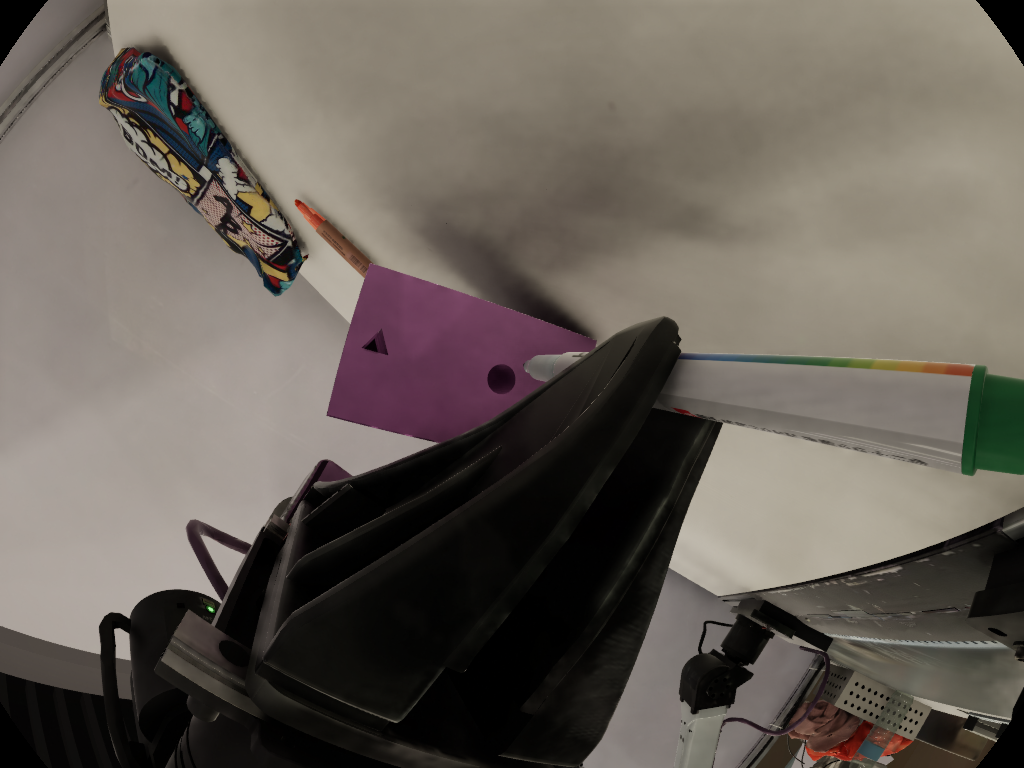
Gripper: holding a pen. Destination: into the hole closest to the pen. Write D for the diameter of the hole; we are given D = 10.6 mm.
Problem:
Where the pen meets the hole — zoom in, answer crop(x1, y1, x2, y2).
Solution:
crop(460, 290, 610, 440)
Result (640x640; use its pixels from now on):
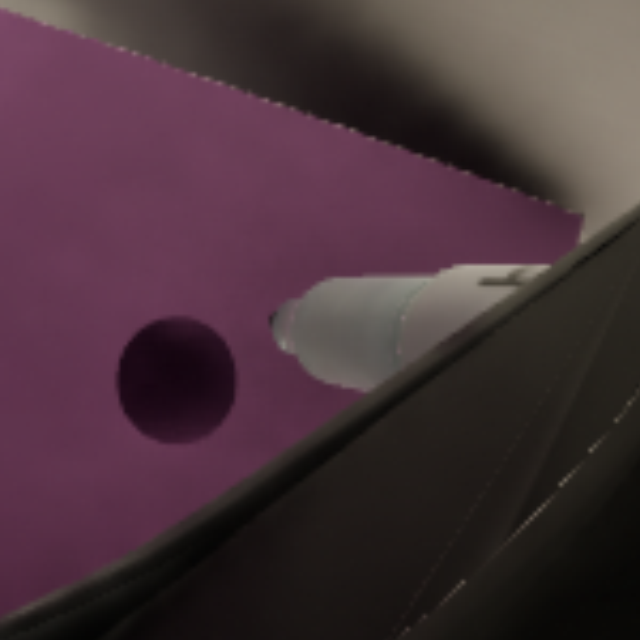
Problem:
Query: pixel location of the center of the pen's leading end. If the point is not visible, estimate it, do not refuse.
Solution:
(280, 324)
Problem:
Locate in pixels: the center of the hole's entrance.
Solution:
(177, 380)
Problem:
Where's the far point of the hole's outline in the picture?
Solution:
(237, 379)
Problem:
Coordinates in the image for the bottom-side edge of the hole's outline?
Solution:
(178, 445)
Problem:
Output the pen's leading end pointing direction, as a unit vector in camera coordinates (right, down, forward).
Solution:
[-0.33, -0.08, 0.94]
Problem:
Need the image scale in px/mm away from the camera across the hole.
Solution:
11.3
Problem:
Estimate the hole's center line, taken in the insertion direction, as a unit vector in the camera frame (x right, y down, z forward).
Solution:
[-0.38, -0.02, 0.92]
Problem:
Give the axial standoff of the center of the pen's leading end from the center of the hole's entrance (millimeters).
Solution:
7.2 mm
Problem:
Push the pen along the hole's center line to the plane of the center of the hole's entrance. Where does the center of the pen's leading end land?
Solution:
(245, 326)
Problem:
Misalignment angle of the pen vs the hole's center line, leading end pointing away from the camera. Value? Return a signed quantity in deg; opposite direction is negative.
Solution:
4
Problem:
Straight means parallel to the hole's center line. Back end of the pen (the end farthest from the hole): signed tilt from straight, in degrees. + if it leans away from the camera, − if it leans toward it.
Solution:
-4°
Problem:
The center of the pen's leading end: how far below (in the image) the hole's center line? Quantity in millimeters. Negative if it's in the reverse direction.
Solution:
-4.4
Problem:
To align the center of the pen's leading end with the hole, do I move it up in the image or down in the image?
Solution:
Down
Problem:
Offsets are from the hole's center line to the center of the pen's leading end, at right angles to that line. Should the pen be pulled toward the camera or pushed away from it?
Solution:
pulled
